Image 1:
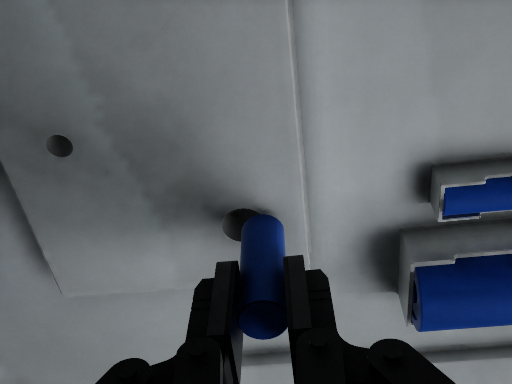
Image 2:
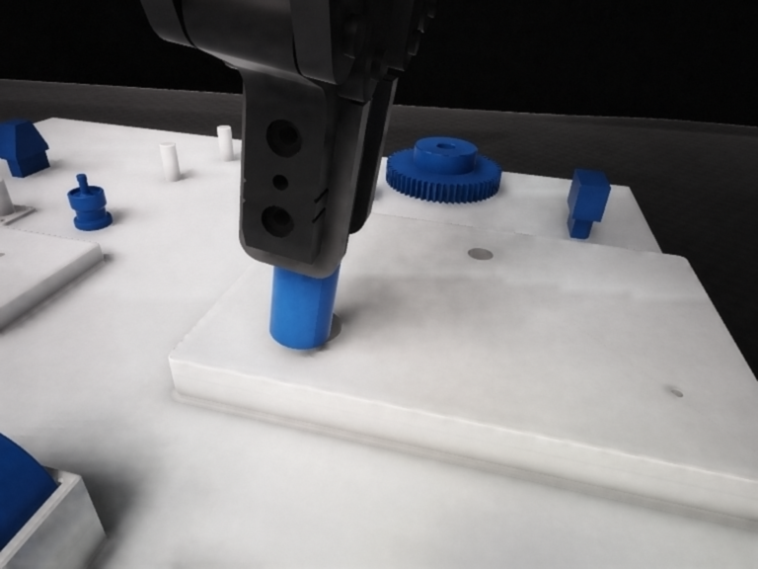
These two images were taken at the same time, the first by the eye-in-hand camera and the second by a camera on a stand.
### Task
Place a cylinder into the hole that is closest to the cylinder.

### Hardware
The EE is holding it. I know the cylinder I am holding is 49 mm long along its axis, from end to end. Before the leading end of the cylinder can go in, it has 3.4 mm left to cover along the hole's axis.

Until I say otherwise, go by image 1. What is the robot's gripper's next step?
Tilt the cylinder's tail end 8° away from the camera, pivoting on its leading end. Shift the cylinder 0.0073 m left. Then slide it straight in.
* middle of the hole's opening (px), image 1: (243,225)
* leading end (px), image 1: (262,231)
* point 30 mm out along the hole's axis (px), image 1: (242,283)
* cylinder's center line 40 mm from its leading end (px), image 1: (263,301)
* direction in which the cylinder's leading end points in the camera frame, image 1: [0.01, -0.51, 0.86]
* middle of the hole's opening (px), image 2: (312,325)
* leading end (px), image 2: (299,330)
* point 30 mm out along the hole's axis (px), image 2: (309,229)
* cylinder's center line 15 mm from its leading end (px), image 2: (304,285)
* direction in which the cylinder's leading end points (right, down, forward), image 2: [-0.18, 0.81, 0.56]
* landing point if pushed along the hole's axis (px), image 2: (300,340)
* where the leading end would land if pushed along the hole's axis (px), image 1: (262,225)

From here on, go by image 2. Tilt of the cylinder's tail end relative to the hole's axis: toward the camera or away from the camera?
toward

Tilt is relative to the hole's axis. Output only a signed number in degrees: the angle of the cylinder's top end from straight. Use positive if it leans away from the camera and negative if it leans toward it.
-3

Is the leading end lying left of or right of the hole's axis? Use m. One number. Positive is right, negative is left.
-0.0035

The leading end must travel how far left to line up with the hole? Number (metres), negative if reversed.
-0.0035
